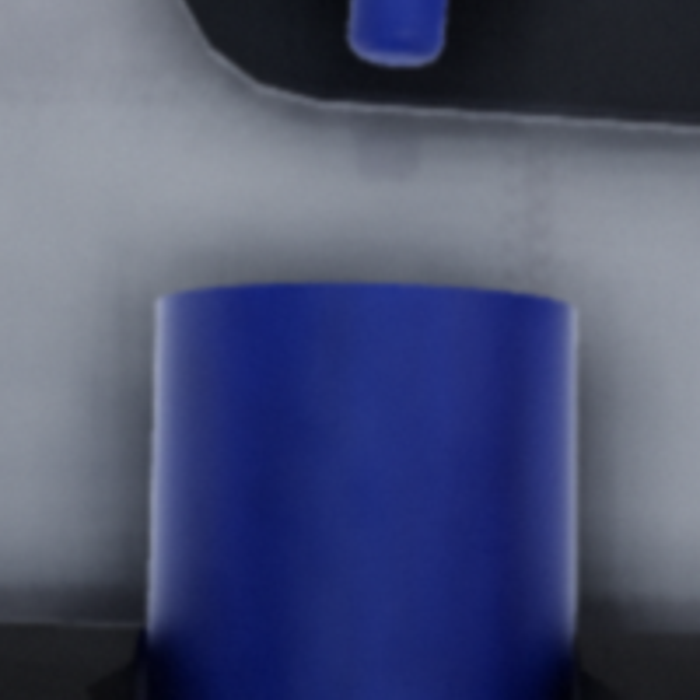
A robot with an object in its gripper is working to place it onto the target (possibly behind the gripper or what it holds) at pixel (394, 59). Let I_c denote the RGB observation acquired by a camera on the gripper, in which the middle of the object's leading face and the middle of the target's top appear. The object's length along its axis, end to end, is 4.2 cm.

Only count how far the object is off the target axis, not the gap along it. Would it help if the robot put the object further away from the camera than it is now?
No
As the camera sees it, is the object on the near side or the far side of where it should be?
the far side
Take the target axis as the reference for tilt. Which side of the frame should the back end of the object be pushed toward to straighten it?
Left
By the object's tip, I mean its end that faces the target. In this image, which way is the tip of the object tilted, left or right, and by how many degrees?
Left, 3 degrees
